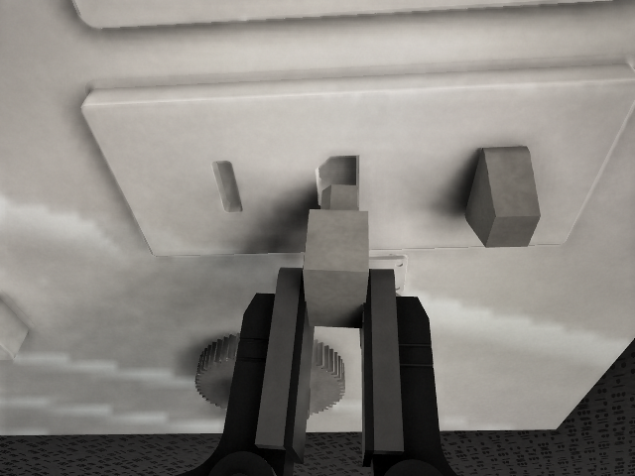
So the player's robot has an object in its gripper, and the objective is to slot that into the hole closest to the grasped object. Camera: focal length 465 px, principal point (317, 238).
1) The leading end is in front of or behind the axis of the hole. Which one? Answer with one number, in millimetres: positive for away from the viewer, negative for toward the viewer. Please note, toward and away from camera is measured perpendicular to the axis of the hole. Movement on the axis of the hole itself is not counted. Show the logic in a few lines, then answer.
Leading end at (339, 210), hole at (337, 187)
Gap along the axis ≈ 5.8 mm
Pushed straight in, it lands at (339, 194)
Its miss has a component of 6.8 px away from the viewer
Scale that way ≈ 3.04 px/mm
Offset = 6.8 / 3.04 = 2.2 mm
Final answer: +2.2

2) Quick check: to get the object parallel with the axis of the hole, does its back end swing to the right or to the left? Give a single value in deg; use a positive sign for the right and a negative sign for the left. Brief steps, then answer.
Leading end at (339, 210)
20 mm back along its center line: (336, 278)
If it were straight, that would be at (341, 276)
The difference has a component of 5.4 px to the left
At about 4.74 px/mm, that's 5.4 / 4.74 = 1.1 mm
Its back end leans asin(1.1 / 20) = 3° that way, so its leading end points to the right
Final answer: +3

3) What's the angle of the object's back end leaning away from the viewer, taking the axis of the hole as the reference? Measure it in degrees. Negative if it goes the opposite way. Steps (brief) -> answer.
Leading end at (339, 210)
20 mm back along its center line: (336, 278)
If it were straight, that would be at (341, 276)
The difference has a component of 1.9 px away from the viewer
At about 2.9 px/mm, that's 1.9 / 2.9 = 0.7 mm
Its back end leans asin(0.7 / 20) = 2° that way, so its leading end points toward the viewer
Final answer: +2

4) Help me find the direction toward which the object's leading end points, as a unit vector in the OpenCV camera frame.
[0.06, -0.76, 0.65]

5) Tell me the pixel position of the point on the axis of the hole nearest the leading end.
(338, 203)

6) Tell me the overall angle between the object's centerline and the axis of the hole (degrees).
4°
